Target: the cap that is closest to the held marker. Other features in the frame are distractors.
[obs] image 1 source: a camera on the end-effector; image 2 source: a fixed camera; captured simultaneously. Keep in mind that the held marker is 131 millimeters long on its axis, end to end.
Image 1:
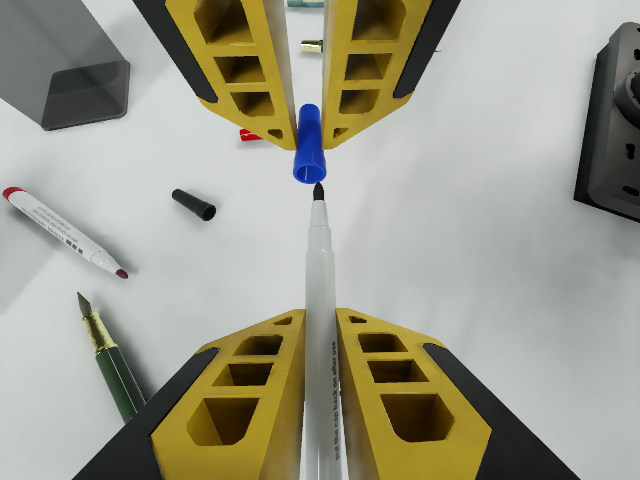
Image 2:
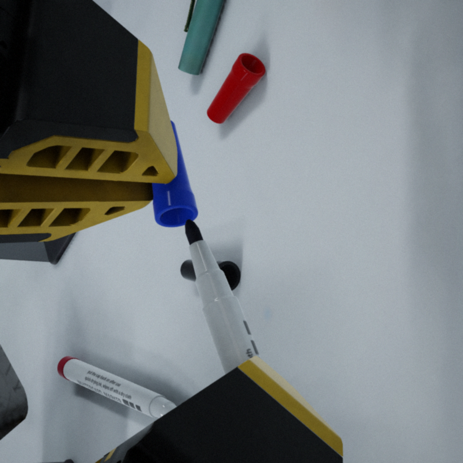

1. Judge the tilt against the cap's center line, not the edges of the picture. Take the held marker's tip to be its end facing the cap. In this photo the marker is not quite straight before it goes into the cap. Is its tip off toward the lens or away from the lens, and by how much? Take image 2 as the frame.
Toward the lens, 7°
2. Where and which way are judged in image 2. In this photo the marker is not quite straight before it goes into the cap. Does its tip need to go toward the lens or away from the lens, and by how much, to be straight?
Away from the lens, 7°
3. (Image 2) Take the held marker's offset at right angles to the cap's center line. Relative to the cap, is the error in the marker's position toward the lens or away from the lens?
Toward the lens
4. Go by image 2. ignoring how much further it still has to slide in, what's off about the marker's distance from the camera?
it's too close
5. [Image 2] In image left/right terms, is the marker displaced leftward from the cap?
No
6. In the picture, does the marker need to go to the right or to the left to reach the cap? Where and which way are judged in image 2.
It needs to go to the left.
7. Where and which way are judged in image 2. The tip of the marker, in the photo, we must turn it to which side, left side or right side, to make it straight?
right
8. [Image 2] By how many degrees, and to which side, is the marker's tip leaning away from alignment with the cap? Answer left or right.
9 degrees, left
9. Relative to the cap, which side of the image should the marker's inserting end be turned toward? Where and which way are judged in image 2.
Right
